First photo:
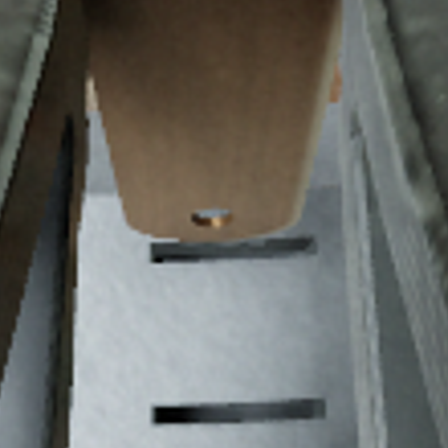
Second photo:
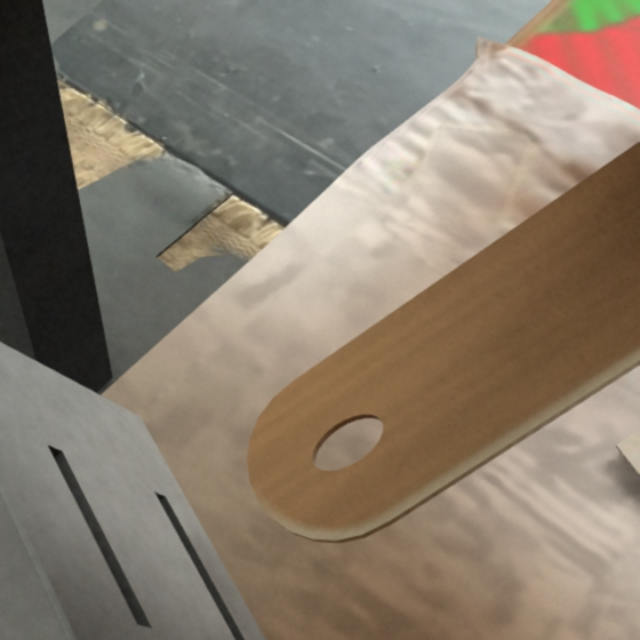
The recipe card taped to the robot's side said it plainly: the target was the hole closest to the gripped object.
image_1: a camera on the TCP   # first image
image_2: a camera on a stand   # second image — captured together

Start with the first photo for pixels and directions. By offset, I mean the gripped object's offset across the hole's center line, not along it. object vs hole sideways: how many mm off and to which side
3 mm, left
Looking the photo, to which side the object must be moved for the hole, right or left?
Right
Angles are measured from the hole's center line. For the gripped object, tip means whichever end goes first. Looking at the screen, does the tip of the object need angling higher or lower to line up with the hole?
Higher
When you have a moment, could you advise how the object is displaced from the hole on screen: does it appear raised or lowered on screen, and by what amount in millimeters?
Raised, 1 mm
